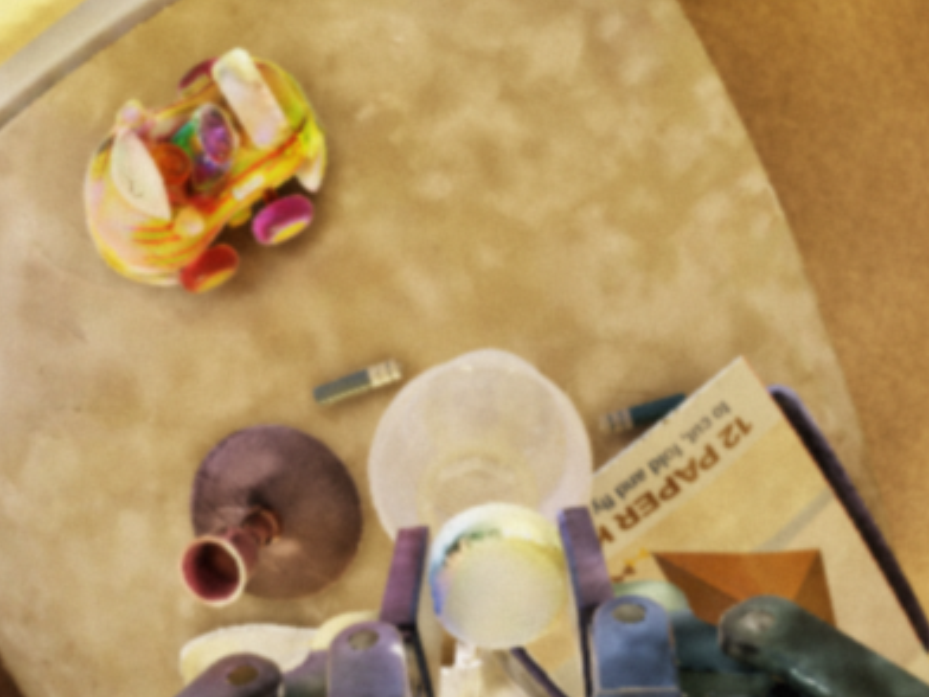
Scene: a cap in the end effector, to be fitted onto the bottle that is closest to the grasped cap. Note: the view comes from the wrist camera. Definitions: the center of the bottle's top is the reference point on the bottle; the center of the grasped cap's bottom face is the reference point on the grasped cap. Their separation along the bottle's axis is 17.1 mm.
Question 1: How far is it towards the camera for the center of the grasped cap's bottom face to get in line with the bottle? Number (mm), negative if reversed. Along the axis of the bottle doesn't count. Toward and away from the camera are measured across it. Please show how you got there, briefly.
Leading end at (498, 565), bottle at (475, 513)
Gap along the axis ≈ 17.1 mm
Pushed straight on, it lands at (498, 541)
Its miss has a component of 26.2 px away from the camera
Scale that way ≈ 4.21 px/mm
Offset = 26.2 / 4.21 = 6.2 mm
=> 6.2
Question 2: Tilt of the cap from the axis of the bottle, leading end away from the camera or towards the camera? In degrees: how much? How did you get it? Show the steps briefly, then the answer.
Leading end at (498, 565)
10 mm back along its center line: (499, 592)
If it were straight, that would be at (498, 582)
The difference has a component of 10.3 px away from the camera
At about 4.8 px/mm, that's 10.3 / 4.8 = 2.1 mm
Its rear end leans asin(2.1 / 10) = 12° that way, so its leading end points towards the camera
=> Towards, 12°
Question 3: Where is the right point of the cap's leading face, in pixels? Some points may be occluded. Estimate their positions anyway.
(568, 568)
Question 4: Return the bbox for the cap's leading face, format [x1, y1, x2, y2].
[427, 502, 567, 622]
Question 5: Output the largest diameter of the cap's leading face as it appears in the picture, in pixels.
140 px
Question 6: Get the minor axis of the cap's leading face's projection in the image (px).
119 px
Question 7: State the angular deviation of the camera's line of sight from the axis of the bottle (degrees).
15°
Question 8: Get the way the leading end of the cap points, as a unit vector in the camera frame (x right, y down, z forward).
[0.00, -0.45, 0.89]
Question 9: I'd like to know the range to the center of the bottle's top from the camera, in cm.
16.4 cm
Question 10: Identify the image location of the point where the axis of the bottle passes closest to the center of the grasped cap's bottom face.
(472, 535)
